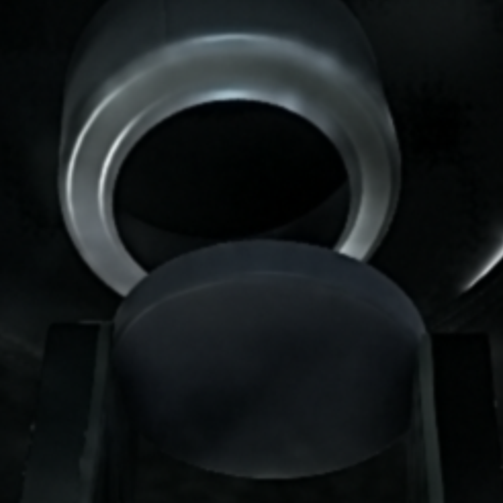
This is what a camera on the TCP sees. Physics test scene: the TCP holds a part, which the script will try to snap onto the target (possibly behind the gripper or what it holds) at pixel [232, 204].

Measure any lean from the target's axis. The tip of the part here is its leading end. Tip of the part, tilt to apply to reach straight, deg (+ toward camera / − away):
-8°

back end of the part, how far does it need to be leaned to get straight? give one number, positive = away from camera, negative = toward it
-8°

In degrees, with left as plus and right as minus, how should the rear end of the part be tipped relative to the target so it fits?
-7°

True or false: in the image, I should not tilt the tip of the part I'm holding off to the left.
False

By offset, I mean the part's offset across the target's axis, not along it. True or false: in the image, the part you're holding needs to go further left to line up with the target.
True

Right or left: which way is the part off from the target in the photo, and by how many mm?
Right, 2.0 mm

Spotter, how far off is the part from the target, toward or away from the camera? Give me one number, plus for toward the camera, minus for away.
-1.9 mm

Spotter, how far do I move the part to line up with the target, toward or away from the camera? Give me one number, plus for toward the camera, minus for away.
+1.9 mm

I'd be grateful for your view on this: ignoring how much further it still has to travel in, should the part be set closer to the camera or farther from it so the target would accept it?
closer
